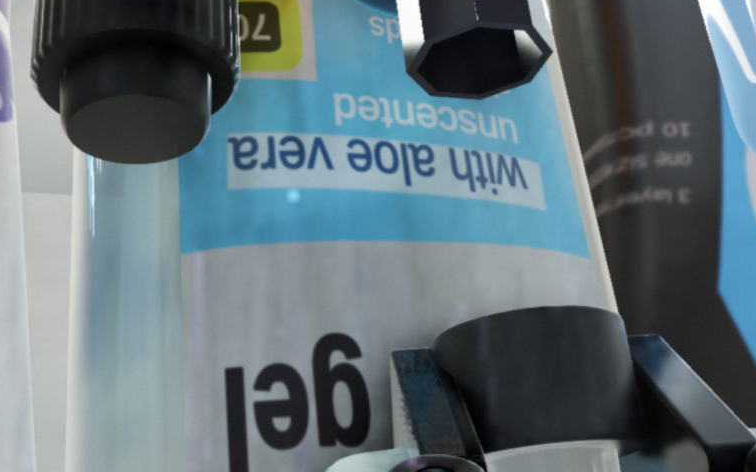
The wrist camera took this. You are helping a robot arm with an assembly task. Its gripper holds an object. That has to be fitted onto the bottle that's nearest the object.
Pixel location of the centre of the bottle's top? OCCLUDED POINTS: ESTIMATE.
[479, 62]
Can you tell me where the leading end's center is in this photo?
[525, 330]
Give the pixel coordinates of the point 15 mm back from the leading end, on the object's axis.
[544, 441]
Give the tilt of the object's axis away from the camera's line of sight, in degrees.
76°
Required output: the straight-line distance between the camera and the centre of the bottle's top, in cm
16.8 cm
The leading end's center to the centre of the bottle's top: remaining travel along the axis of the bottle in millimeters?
36 mm
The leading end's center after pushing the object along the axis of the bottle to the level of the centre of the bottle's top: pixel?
[486, 107]
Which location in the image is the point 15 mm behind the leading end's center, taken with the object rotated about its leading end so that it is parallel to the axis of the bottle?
[544, 438]
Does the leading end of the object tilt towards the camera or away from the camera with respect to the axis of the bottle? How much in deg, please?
Towards, 6°
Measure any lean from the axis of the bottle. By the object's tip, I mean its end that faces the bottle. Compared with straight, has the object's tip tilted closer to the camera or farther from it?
Closer to the camera.
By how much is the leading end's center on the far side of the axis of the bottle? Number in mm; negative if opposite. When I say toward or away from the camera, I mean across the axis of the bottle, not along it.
13
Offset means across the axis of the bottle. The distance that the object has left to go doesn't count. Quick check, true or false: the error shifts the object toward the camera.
False
